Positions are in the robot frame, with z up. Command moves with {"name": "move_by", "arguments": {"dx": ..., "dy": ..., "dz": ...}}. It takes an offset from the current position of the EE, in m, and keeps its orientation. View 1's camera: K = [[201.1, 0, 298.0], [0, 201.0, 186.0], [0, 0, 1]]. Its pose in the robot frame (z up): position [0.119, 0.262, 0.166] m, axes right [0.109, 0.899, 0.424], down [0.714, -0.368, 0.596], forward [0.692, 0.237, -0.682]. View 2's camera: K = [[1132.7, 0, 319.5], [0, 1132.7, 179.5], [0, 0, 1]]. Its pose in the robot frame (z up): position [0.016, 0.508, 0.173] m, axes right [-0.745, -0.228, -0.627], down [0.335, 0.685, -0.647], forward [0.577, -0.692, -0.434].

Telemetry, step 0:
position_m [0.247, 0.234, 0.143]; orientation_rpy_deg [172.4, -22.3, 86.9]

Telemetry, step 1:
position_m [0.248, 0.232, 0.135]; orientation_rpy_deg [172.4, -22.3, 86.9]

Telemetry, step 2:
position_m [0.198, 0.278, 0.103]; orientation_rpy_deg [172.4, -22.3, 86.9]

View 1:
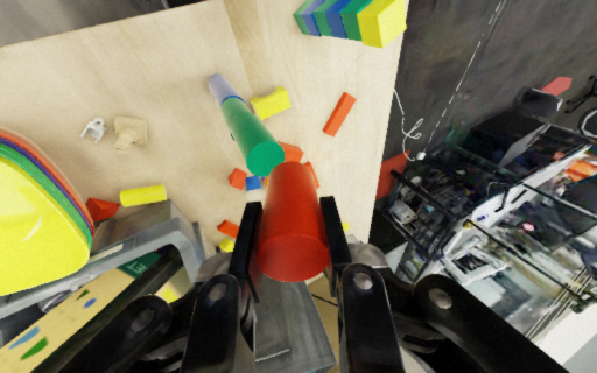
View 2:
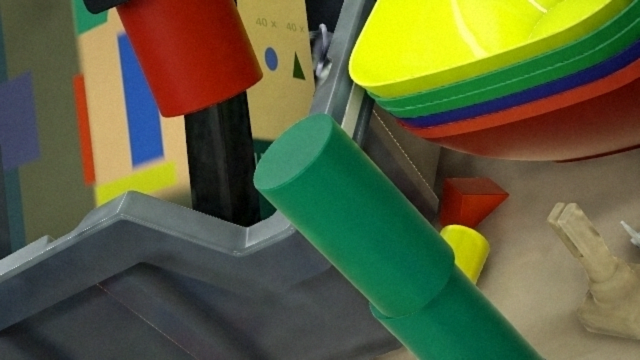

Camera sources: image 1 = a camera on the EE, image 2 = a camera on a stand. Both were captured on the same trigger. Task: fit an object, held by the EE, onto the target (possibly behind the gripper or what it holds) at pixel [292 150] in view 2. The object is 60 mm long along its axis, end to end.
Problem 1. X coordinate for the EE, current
0.198
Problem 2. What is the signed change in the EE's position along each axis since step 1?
[-0.050, 0.046, -0.032]
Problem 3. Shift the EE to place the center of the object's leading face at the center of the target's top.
{"name": "move_by", "arguments": {"dx": -0.001, "dy": -0.007, "dz": -0.029}}
